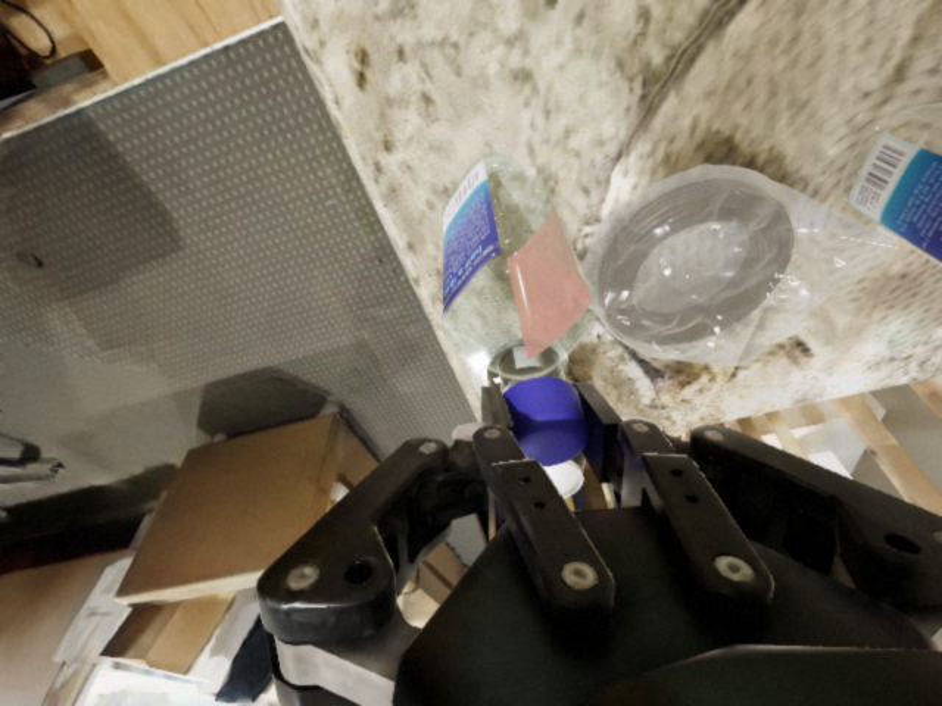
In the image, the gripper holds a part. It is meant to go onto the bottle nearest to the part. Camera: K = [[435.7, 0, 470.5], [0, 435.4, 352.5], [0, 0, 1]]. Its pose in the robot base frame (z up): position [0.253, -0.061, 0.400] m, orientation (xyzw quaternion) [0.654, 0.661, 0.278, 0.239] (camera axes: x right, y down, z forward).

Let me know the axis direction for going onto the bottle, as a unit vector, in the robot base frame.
[0.00, 0.00, -1.00]
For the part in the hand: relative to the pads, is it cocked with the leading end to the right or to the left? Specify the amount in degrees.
0°
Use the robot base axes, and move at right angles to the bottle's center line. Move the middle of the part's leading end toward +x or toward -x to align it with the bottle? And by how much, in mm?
1.9 mm -x
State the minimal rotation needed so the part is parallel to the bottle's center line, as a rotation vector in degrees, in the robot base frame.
[0, -1, 0]
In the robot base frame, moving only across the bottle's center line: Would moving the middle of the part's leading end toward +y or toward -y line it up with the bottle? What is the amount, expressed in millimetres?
0.8 mm -y
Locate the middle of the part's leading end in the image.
(537, 403)
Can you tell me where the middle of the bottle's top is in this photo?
(535, 394)
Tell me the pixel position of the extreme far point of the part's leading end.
(542, 427)
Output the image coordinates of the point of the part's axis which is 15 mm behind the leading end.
(544, 436)
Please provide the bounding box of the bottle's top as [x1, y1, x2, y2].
[502, 370, 568, 415]
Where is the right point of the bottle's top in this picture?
(568, 387)
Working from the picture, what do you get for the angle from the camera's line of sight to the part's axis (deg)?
52
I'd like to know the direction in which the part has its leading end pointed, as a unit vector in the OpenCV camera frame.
[-0.06, -0.69, 0.72]
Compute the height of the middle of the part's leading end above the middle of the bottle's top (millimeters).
3.3
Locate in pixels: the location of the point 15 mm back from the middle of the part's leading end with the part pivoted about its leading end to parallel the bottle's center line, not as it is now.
(544, 436)
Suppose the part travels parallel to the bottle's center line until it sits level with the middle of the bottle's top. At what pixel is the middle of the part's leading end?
(536, 397)
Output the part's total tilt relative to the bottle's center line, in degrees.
1
